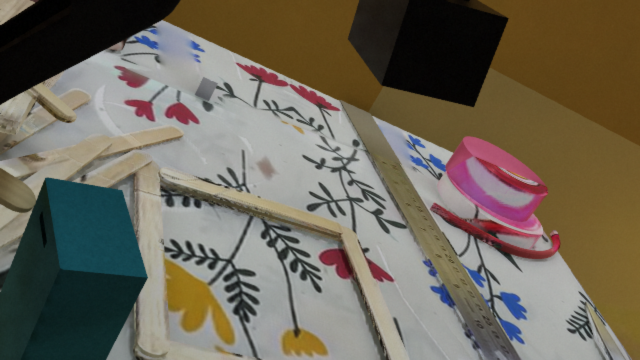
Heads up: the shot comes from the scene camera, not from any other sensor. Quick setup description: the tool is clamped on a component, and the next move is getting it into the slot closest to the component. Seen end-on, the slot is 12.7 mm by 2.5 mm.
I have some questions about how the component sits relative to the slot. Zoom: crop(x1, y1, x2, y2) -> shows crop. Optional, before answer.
crop(0, 160, 140, 300)
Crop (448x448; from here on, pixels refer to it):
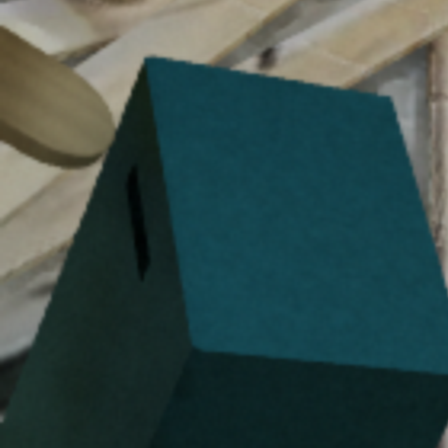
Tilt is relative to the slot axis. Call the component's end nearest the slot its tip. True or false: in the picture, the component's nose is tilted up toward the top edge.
False
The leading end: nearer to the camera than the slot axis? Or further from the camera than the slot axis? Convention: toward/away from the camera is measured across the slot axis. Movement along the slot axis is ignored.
further
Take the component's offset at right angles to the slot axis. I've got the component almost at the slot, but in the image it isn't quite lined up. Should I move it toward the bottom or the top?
bottom
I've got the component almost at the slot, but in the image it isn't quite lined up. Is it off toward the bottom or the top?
top
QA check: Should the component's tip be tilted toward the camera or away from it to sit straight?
The tip should be tilted 5° away from the camera.
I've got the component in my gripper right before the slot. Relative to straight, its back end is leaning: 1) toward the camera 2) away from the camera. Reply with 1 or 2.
2
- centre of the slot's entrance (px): [137, 221]
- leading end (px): [108, 147]
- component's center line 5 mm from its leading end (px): [54, 114]
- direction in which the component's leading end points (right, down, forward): [0.71, 0.56, 0.42]
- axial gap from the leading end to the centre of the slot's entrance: 2.0 mm
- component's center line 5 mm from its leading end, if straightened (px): [45, 138]
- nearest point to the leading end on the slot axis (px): [112, 217]
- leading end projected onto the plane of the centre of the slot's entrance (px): [132, 151]
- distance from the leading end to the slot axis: 7.9 mm
